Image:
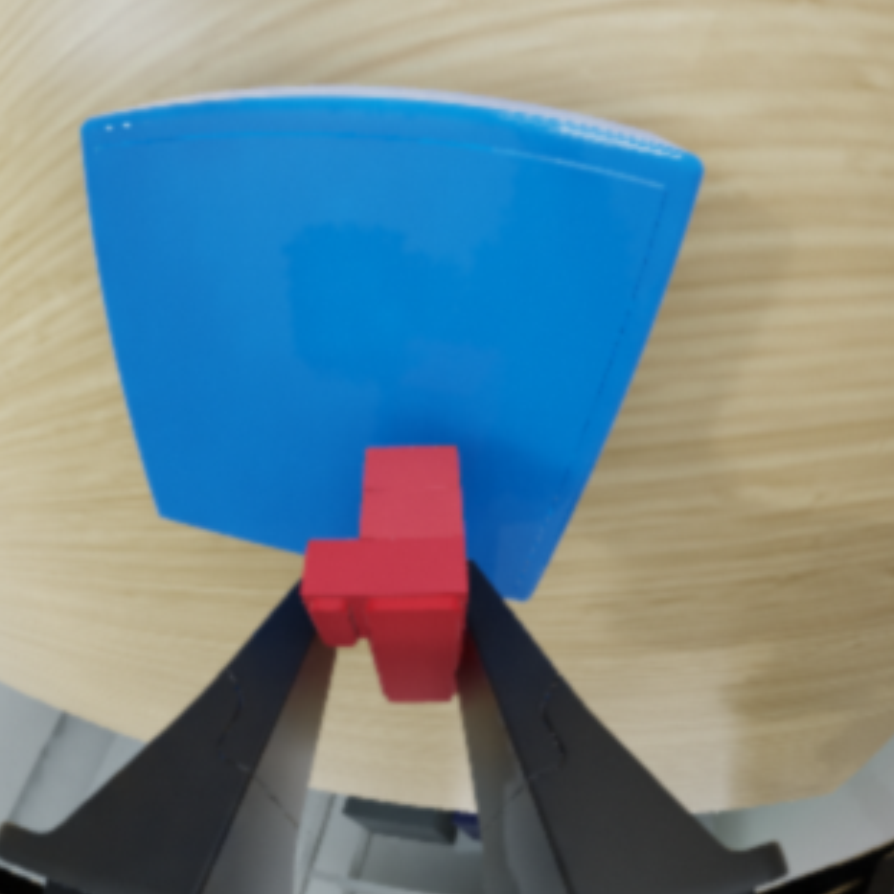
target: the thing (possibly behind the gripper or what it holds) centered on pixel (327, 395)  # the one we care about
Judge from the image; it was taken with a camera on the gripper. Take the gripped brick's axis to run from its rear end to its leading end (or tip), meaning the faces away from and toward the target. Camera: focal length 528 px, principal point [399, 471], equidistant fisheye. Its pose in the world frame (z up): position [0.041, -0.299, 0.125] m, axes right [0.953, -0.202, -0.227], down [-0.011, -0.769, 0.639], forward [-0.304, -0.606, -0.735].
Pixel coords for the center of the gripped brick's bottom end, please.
[415, 527]

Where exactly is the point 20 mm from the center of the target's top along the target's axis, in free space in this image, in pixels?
[287, 460]

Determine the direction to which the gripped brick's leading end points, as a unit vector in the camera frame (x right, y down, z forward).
[0.01, -0.74, 0.67]

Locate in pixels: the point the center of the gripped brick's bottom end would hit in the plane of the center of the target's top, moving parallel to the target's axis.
[421, 506]

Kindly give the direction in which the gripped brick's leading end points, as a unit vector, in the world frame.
[-0.18, 0.17, -0.97]

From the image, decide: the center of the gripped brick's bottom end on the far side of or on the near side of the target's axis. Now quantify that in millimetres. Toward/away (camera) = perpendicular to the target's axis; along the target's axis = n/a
17.8 mm to the far side

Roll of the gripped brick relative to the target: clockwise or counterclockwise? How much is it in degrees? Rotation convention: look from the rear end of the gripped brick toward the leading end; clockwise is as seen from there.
8 degrees counterclockwise

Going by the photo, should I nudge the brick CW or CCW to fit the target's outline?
Nudge it 8° CW.

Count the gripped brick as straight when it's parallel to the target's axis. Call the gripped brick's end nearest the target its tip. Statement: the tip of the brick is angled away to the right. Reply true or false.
false

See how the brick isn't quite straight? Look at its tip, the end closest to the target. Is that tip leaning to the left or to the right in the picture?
Left

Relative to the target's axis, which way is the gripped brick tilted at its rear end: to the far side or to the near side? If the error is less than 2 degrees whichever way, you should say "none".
far side

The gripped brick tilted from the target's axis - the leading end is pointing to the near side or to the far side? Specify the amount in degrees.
3 degrees to the near side

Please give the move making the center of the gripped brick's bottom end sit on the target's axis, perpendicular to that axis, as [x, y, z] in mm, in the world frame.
[-13.5, 28.9, 0.0]

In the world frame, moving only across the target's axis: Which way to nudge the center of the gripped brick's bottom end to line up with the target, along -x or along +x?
-x

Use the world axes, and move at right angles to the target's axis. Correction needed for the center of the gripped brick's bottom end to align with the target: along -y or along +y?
+y

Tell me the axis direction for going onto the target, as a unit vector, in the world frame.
[0.00, 0.00, -1.00]

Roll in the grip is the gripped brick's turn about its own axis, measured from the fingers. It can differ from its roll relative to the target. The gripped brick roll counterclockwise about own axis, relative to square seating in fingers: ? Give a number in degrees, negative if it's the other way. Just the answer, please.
4
